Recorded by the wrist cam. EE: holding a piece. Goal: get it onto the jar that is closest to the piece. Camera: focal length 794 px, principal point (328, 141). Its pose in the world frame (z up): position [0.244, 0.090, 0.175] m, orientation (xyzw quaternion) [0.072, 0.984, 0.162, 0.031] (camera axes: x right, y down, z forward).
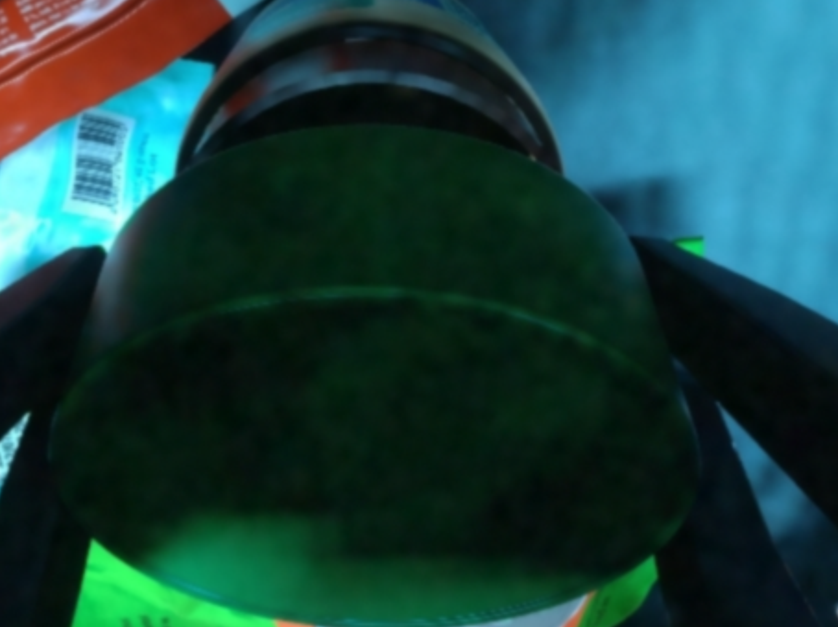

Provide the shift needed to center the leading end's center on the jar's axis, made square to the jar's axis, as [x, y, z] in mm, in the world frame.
[-0.4, -0.6, 0.0]
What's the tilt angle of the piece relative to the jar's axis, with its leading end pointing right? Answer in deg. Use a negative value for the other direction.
+1
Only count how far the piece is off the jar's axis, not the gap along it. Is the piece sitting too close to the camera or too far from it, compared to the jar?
Too far
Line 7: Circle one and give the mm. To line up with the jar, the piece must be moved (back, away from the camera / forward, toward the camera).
Forward, toward the camera, 1 mm
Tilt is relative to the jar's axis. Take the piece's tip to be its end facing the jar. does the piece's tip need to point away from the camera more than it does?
yes
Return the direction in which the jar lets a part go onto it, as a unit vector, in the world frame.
[0.00, 0.00, -1.00]
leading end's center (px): (368, 337)
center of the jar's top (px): (369, 275)
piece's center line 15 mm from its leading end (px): (367, 450)
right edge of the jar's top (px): (584, 273)
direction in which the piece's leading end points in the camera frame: [0.04, -0.62, 0.78]
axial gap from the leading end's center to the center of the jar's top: 15 mm
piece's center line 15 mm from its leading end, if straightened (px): (369, 416)
